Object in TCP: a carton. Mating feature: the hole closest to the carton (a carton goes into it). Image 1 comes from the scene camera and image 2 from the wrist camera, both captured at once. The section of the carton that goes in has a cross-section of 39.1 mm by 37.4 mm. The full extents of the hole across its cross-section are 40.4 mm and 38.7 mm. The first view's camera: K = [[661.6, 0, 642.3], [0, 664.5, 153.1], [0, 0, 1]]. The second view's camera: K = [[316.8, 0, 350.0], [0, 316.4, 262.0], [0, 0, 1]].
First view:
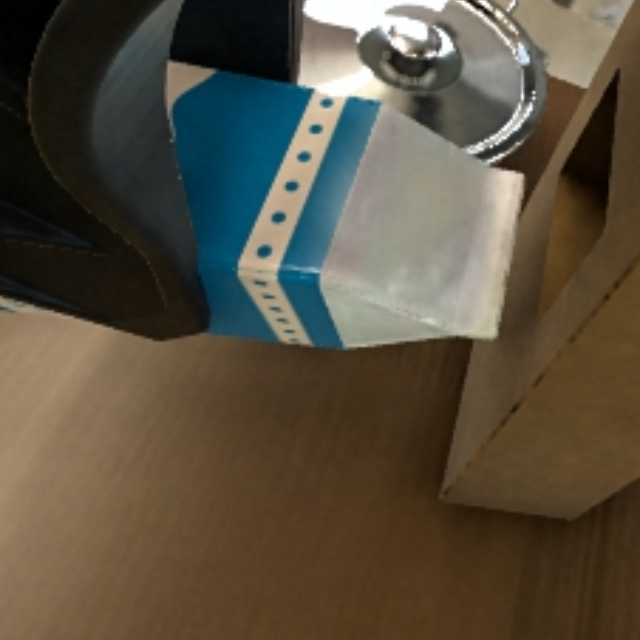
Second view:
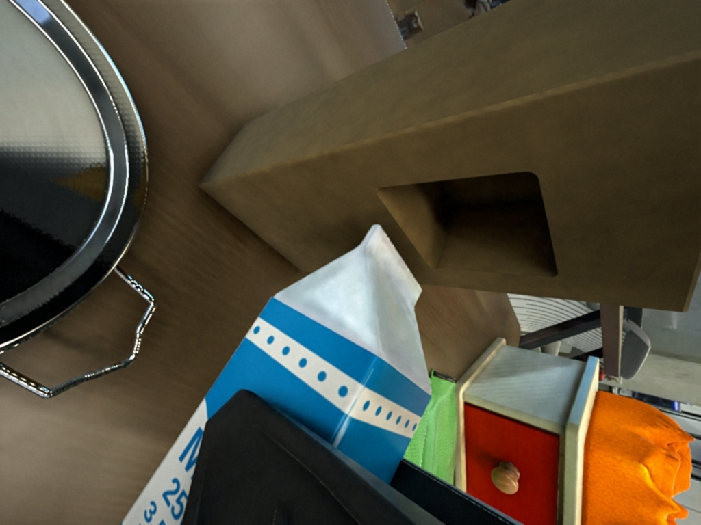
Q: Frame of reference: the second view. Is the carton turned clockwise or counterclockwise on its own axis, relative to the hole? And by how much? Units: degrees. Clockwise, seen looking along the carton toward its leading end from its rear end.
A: clockwise, 7 deg
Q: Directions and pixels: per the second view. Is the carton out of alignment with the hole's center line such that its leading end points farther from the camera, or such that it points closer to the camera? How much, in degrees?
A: closer, 6 deg
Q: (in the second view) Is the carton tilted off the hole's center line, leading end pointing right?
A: yes
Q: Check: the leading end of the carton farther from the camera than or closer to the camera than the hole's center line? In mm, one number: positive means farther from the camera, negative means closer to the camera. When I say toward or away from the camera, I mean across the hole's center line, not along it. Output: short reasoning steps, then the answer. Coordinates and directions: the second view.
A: The second view: leading end at (401, 259), hole at (466, 233)
The first view: leading end at (513, 251), hole at (577, 195)
Let g be the gap along the axis, d the offset away from the second view's camera, and s the offset to the right in the second view
s ≈ -14.4 mm
In the second view it looks 12.7 mm out along the axis: 0.83 g + 0.56 d + 0.05 s = 12.7
In the first view it looks 15.0 mm across the axis (down is positive): 0.99 d - 0.1 s = 15.0
Solving: g = 6.9 mm, d = 13.7 mm
Answer: 13.7
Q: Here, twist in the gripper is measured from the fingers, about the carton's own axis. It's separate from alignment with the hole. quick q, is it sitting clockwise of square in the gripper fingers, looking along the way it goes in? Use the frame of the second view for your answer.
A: yes
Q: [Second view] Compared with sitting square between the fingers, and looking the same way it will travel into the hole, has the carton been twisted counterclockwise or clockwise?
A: clockwise
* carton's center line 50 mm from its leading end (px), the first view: (261, 213)
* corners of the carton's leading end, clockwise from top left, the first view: (527, 173), (499, 335), (498, 340), (525, 180)
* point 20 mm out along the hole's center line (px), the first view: (478, 167)
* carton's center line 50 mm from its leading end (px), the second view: (315, 412)
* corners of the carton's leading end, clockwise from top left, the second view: (372, 222), (381, 224), (424, 288), (416, 285)
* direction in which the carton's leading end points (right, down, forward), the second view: [0.50, -0.83, 0.25]
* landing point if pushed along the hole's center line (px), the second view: (409, 241)
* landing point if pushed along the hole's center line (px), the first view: (545, 259)
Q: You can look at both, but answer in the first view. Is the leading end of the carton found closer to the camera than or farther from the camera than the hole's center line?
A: farther
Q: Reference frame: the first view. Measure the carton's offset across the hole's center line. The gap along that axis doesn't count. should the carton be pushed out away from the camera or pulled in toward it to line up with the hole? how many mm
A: pulled in toward the camera, 13.7 mm
